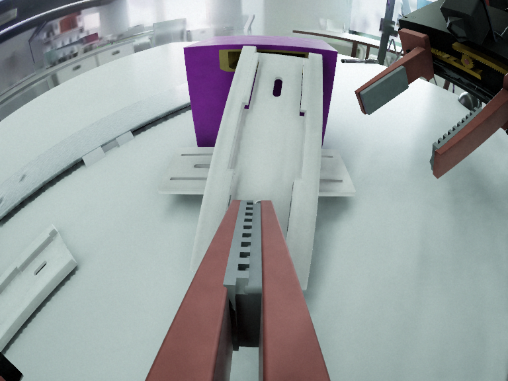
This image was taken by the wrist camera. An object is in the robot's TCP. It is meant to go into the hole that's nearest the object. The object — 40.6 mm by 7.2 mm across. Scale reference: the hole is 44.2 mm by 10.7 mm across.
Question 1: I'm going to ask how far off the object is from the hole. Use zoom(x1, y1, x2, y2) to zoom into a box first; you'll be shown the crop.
zoom(160, 0, 420, 260)
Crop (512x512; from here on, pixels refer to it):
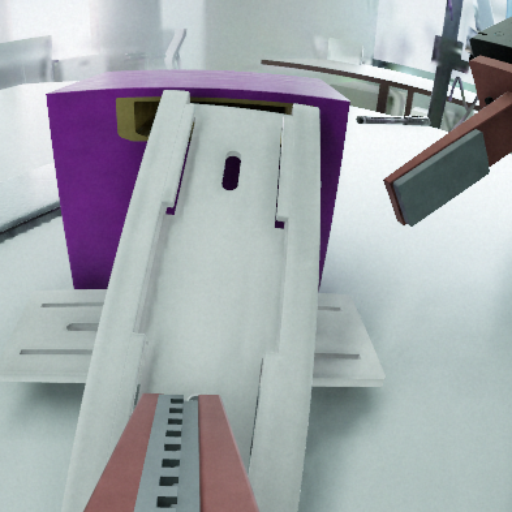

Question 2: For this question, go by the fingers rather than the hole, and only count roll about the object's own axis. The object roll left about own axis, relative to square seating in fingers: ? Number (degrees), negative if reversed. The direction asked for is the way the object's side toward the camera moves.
2

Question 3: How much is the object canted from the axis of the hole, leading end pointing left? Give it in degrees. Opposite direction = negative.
-2

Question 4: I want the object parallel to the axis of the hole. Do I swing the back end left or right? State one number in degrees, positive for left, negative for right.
-2

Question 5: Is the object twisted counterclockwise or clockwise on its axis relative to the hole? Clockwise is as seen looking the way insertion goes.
Clockwise

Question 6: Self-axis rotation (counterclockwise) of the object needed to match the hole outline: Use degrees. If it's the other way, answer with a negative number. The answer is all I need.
3

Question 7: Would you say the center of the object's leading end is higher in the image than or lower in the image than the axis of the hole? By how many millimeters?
Higher, 5.6 mm

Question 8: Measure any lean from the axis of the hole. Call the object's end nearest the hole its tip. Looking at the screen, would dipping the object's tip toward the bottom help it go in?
Yes
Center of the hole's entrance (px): (213, 120)
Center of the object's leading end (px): (240, 104)
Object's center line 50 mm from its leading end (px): (217, 262)
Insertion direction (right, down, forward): [0.14, -0.69, 0.71]
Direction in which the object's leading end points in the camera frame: [0.16, -0.95, 0.25]
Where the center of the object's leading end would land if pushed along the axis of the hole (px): (241, 102)
